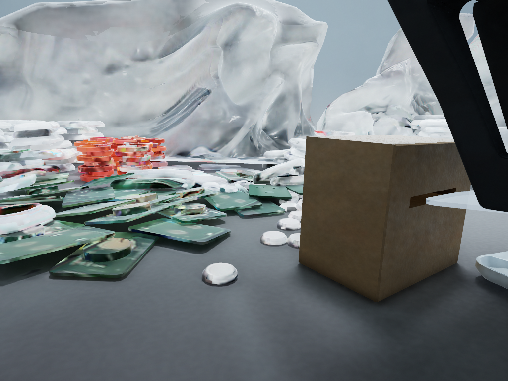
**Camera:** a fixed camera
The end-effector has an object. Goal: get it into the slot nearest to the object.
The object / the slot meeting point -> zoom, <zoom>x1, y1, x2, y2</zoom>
<zoom>370, 110, 490, 230</zoom>
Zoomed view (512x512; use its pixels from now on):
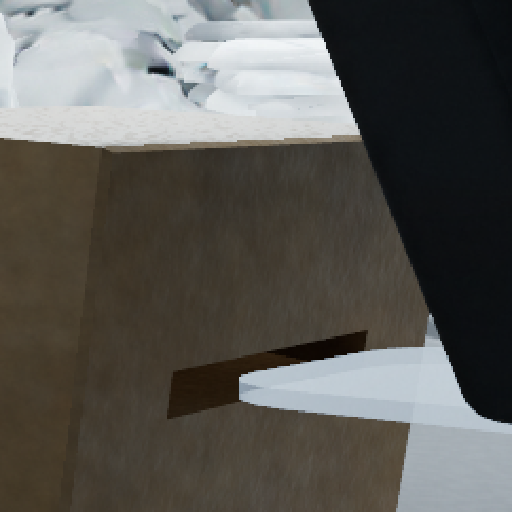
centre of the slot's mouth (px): x=274, y=371
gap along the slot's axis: 2 mm
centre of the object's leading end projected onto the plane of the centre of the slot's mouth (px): x=293, y=366
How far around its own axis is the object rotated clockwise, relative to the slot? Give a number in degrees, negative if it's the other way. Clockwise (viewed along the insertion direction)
-0.5
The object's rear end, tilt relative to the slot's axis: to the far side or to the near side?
near side
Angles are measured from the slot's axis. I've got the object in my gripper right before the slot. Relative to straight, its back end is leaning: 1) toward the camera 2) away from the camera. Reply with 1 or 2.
1
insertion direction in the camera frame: [-0.59, -0.19, 0.79]
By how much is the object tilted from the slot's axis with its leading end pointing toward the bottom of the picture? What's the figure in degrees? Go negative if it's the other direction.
+6.6
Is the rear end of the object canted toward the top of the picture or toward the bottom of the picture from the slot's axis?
up
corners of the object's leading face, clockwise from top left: x=222, y=378, x=391, y=346, x=391, y=362, x=222, y=396
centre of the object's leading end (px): x=311, y=370
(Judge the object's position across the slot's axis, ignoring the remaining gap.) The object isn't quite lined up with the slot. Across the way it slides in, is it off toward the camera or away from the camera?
away
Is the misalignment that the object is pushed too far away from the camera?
Yes
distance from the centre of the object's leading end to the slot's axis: 3 mm
